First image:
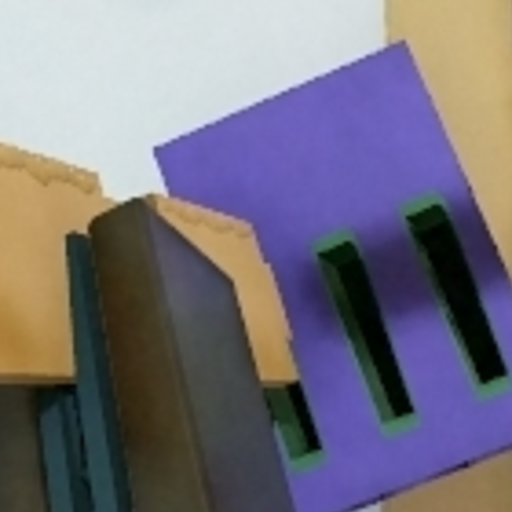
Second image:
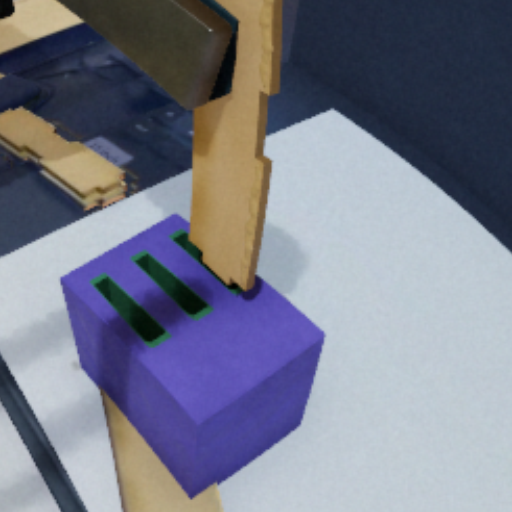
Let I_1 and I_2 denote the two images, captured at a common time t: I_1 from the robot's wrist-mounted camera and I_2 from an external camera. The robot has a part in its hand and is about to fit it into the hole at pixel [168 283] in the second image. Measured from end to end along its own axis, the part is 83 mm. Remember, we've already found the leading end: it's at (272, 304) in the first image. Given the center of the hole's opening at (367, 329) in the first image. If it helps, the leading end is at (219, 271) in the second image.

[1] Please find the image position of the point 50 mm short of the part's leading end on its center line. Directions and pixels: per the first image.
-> (107, 276)

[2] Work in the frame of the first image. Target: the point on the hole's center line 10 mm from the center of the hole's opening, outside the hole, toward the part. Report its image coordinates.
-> (355, 323)

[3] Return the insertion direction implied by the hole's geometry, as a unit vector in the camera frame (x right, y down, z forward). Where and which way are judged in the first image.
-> [0.24, 0.28, 0.93]

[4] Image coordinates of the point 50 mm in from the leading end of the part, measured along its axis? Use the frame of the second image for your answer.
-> (233, 66)

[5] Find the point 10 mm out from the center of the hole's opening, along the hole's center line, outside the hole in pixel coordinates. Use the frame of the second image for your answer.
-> (166, 252)

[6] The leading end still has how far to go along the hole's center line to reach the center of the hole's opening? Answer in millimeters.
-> 3.2 mm

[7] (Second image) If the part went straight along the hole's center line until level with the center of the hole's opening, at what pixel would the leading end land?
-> (218, 280)

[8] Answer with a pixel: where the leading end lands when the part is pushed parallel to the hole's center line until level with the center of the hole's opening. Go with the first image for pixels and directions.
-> (277, 306)

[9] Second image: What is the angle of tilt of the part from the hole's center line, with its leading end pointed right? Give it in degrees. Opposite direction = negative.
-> -6

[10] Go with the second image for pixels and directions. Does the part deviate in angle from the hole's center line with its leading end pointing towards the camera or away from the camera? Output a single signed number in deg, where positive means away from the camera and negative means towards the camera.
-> -4

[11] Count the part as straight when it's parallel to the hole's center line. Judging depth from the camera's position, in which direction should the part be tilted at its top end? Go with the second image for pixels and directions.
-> Toward the camera's position

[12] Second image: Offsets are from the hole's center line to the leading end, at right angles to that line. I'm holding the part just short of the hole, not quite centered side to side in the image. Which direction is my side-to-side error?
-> Rightward.

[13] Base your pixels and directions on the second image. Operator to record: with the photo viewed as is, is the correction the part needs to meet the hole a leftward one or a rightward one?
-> Leftward

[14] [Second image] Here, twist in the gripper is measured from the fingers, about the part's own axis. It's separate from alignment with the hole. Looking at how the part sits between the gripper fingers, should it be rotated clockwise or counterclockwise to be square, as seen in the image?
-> Counterclockwise
